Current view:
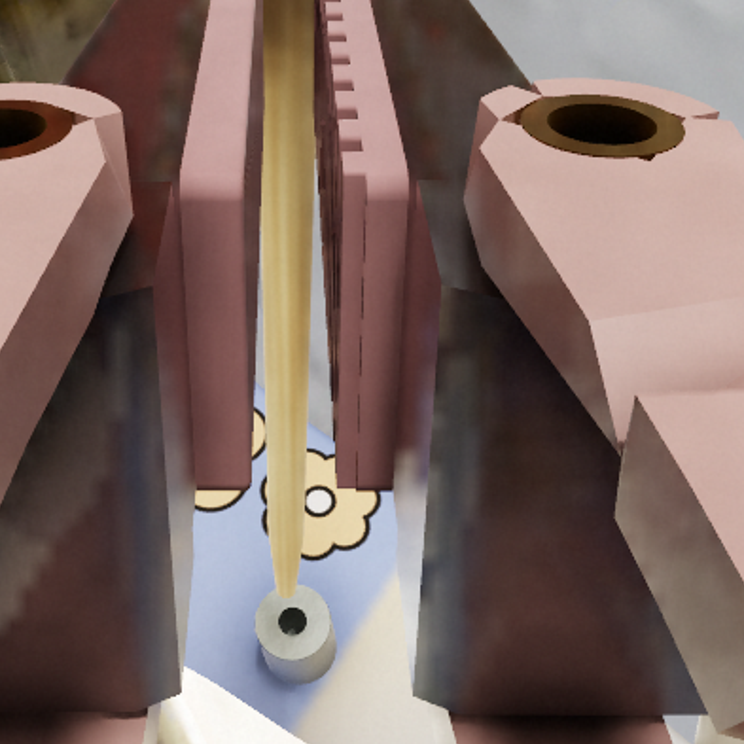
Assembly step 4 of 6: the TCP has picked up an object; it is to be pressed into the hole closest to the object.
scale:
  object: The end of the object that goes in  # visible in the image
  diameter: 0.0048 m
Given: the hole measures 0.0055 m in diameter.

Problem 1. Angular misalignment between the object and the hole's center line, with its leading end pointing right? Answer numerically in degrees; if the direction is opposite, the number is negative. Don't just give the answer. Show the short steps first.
Leading end at [286, 591]
50 mm back along its center line: [286, 447]
If it were straight, that would be at [252, 473]
The difference has a component of 40.4 px right
At about 6.73 px/mm, that's 40.4 / 6.73 = 6.0 mm
Its top leans asin(6.0 / 50) = 7° that way, so its leading end points left
So: -7
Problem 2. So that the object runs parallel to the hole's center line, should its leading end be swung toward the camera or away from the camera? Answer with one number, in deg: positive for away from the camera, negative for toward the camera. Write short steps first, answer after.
Leading end at [286, 591]
50 mm back along its center line: [286, 447]
If it were straight, that would be at [252, 473]
The difference has a component of 16.4 px away from the camera
At about 6.1 px/mm, that's 16.4 / 6.1 = 2.7 mm
Its top leans asin(2.7 / 50) = 3° that way, so its leading end points toward the camera
So: 3
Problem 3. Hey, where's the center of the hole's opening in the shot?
[292, 621]
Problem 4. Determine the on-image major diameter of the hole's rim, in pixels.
29 px
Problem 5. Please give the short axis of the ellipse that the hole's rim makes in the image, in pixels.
28 px
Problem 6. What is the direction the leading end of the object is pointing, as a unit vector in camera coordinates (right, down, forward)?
[0.02, 0.65, 0.76]
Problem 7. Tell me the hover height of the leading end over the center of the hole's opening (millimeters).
14.7 mm
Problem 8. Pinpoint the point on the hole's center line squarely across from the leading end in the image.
[284, 594]
